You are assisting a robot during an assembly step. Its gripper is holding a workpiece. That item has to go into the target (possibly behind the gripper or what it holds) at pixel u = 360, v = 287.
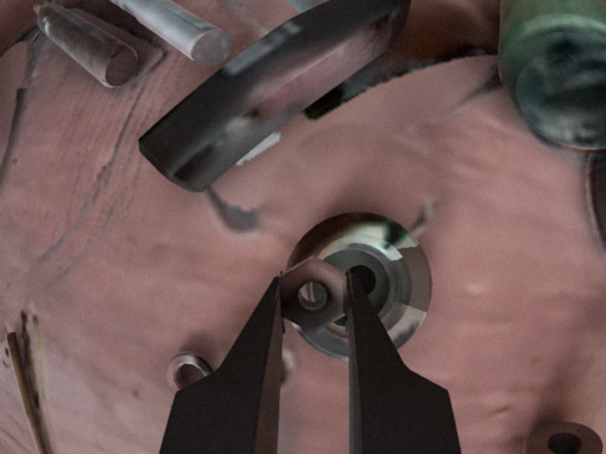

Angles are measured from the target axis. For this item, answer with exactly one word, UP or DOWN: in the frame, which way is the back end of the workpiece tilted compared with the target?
DOWN

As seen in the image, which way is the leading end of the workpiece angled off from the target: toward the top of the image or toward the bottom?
top

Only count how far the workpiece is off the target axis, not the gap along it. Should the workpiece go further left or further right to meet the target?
right

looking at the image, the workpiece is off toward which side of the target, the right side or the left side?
the left side
